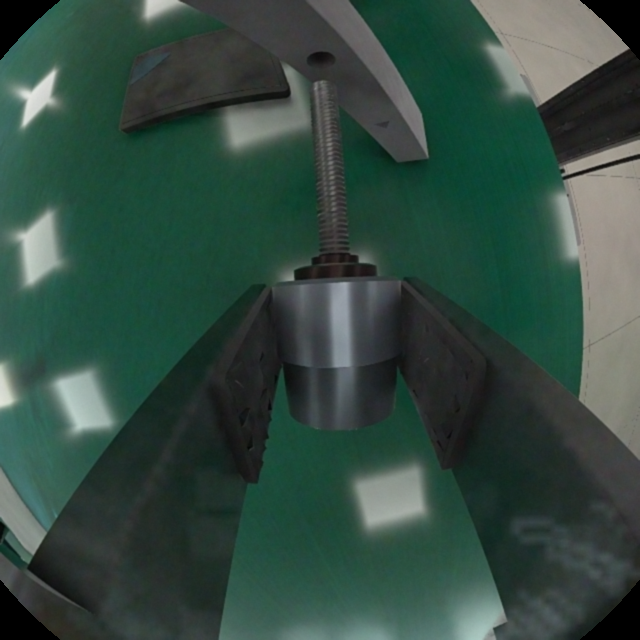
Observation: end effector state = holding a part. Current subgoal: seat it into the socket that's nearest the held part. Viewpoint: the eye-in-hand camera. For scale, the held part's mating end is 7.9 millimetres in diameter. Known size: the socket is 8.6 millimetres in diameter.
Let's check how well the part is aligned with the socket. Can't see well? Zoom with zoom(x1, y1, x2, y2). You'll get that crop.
zoom(200, 10, 370, 180)
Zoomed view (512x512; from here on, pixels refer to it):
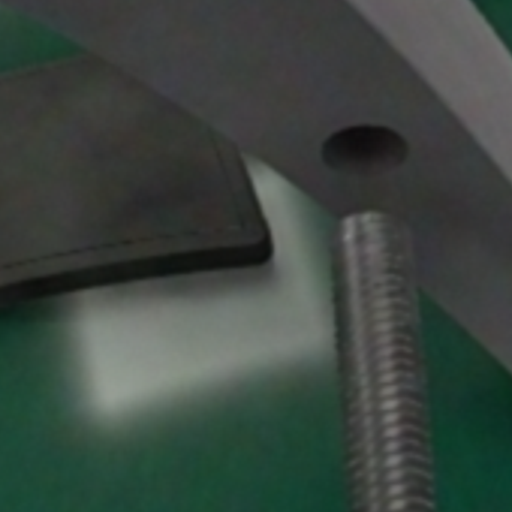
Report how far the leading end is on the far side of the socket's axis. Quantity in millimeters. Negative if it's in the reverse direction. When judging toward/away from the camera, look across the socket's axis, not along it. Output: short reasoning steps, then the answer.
Leading end at (370,236), socket at (364,151)
Gap along the axis ≈ 9.6 mm
Pushed straight in, it lands at (365,170)
Its miss has a component of 18.9 px away from the camera
Scale that way ≈ 5.79 px/mm
Offset = 18.9 / 5.79 = 3.3 mm
Answer: 3.3
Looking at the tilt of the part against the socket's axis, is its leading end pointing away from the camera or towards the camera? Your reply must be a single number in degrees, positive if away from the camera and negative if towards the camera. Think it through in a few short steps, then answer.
Leading end at (370,236)
30 mm back along its center line: (390,494)
If it were straight, that would be at (387,501)
The difference has a component of 6.4 px towards the camera
At about 3.54 px/mm, that's 6.4 / 3.54 = 1.8 mm
Its tail end leans asin(1.8 / 30) = 3° that way, so its leading end points away from the camera
Answer: 3
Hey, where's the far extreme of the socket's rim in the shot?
(366,176)
